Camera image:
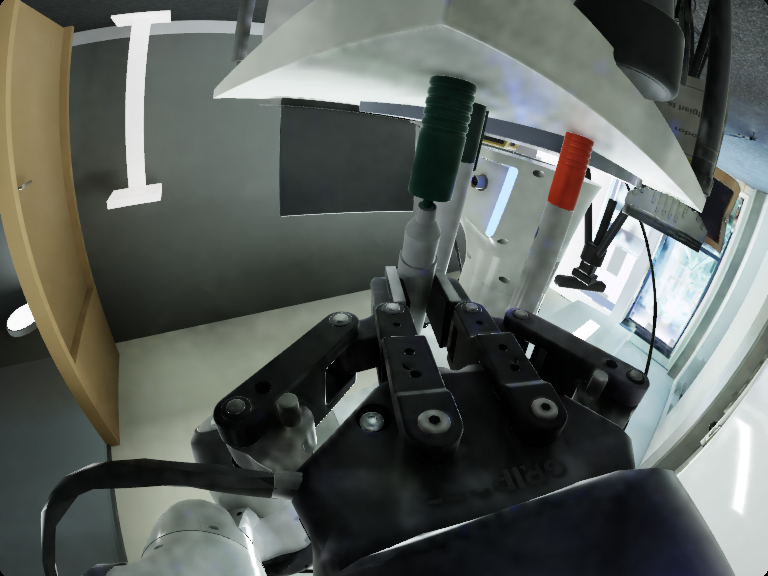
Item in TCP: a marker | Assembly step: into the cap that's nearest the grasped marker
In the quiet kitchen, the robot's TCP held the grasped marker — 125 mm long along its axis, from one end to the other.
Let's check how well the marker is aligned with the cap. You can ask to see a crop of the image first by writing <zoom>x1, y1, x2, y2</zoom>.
<zoom>360, 160, 470, 270</zoom>
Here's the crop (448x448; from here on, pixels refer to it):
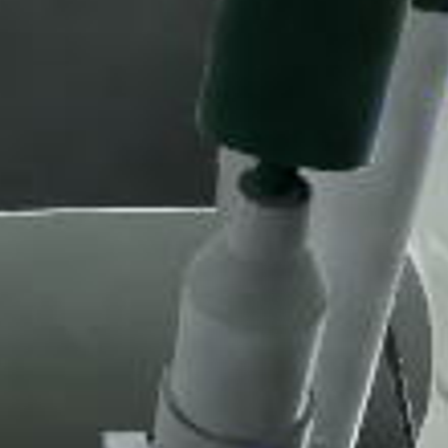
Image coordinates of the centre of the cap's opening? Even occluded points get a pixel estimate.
(282, 143)
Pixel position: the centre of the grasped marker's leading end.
(280, 149)
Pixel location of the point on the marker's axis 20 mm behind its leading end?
(253, 317)
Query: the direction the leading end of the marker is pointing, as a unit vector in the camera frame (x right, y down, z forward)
[0.04, -0.64, -0.77]
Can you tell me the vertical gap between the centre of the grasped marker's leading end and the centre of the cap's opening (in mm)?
0.6
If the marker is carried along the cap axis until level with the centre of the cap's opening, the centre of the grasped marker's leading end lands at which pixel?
(282, 142)
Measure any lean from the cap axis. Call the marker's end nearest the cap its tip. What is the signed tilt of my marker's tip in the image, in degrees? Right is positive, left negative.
-2°
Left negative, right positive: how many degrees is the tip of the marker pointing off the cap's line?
-2°
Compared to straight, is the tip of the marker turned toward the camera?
Yes
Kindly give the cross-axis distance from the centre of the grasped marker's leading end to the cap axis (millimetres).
0.2
